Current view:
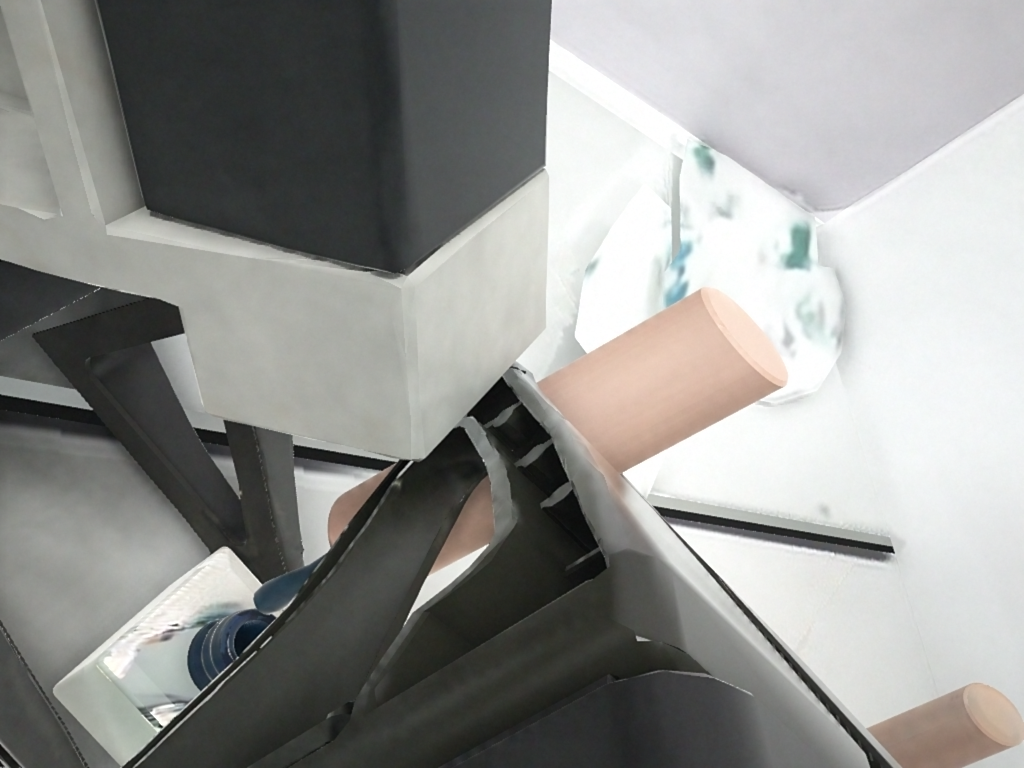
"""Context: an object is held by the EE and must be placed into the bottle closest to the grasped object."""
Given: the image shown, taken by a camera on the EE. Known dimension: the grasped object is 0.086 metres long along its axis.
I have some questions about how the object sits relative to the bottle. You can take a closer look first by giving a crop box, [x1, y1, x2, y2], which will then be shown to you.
[140, 520, 340, 720]
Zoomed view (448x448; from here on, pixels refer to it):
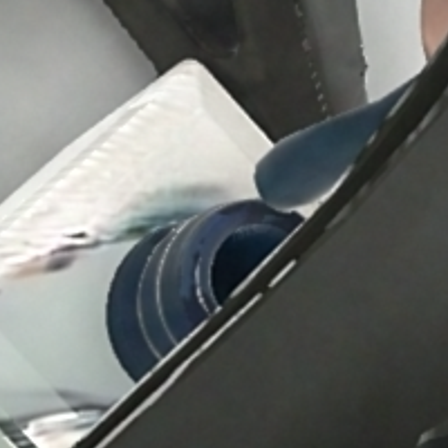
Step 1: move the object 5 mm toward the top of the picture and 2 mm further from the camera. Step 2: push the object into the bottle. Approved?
No. That move goes the wrong way. Swing the object's tail end 13° nearer to the camera, pivoting on its leading end. Move the object 5 mm toward the bottom of the picture and 2 mm further from the camera. Then guide it straight in.
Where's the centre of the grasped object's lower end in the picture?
(271, 185)
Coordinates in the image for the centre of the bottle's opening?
(265, 274)
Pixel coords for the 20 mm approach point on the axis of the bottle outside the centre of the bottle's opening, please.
(395, 206)
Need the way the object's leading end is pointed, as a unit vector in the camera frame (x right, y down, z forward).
[-0.74, 0.45, 0.49]
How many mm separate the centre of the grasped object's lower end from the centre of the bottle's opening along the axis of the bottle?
10 mm
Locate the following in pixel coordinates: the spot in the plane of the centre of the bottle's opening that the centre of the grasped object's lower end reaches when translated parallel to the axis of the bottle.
(210, 221)
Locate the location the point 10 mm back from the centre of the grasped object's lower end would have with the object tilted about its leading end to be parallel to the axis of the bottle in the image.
(337, 147)
